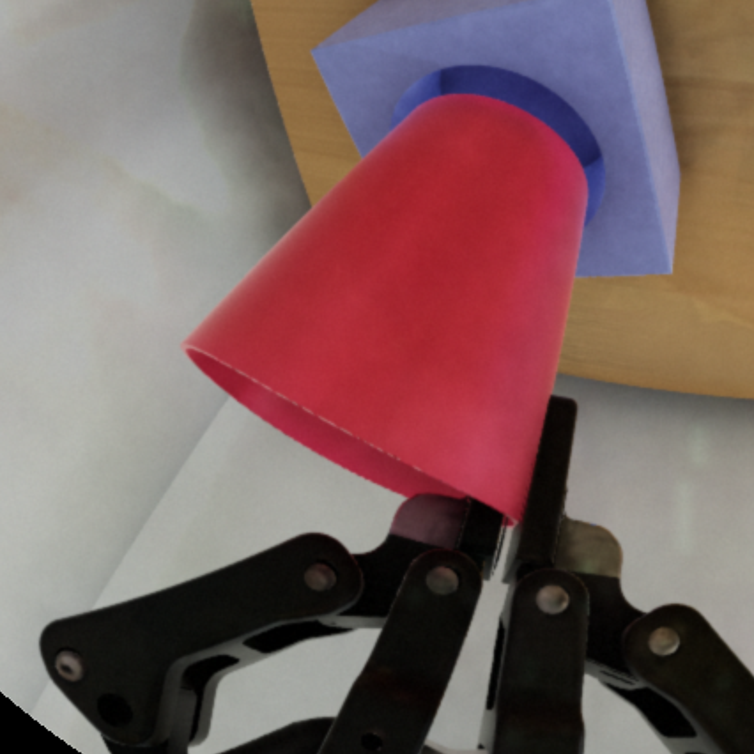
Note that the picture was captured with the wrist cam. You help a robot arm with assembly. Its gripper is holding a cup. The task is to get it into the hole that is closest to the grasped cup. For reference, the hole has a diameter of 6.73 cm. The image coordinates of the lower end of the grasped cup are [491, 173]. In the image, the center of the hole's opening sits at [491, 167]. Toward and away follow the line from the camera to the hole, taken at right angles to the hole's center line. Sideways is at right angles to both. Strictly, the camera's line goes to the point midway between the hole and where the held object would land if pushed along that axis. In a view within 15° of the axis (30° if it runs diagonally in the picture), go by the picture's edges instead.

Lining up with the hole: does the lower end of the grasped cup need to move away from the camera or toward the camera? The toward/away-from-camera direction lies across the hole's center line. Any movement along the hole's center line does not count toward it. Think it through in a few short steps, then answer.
Leading end at [491, 173], hole at [491, 167]
Gap along the axis ≈ 6.3 mm
Pushed straight in, it lands at [498, 160]
Its miss has a component of 9.0 px toward the camera
Scale that way ≈ 2.54 px/mm
Offset = 9.0 / 2.54 = 3.5 mm
=> Away
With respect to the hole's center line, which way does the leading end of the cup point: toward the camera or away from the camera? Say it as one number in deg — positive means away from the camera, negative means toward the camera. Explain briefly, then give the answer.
If it were straight, the cup would be seen about 43° from end-on
It's seen about 51° from end-on
Its rear end leans 51 - 43 = 8° away from the camera, so its leading end points toward the camera
=> -8
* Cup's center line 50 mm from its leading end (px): [411, 321]
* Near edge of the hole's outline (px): [537, 81]
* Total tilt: 8°
